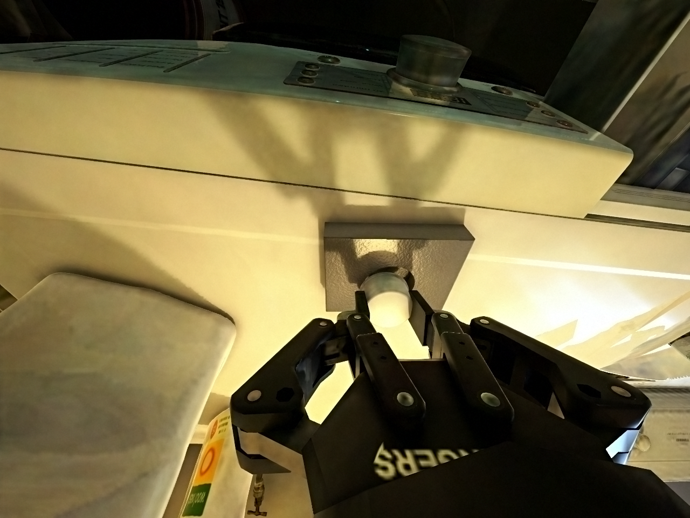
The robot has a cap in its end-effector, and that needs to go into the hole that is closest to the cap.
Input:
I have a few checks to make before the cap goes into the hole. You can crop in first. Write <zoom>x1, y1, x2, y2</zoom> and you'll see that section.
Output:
<zoom>310, 240, 440, 370</zoom>
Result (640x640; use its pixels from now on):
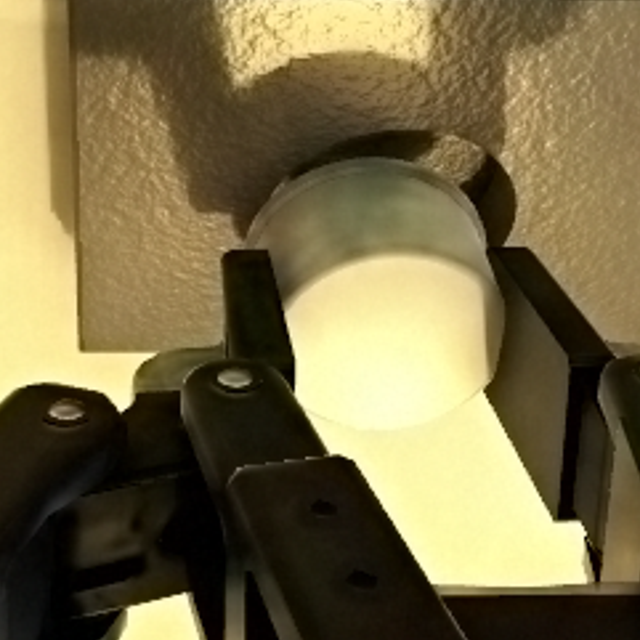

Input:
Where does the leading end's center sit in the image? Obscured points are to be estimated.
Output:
(363, 257)

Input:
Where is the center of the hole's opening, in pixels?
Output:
(388, 223)

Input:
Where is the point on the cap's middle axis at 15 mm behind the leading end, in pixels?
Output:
(379, 321)

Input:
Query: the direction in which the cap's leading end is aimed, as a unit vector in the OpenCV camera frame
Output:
[-0.01, -0.48, 0.87]

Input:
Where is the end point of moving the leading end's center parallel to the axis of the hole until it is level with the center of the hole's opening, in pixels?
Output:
(357, 228)

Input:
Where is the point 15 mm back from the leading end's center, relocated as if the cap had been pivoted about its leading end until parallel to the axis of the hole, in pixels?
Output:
(378, 334)

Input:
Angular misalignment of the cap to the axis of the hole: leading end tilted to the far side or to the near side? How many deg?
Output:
10° to the far side

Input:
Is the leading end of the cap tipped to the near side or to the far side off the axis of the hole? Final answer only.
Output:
Far side
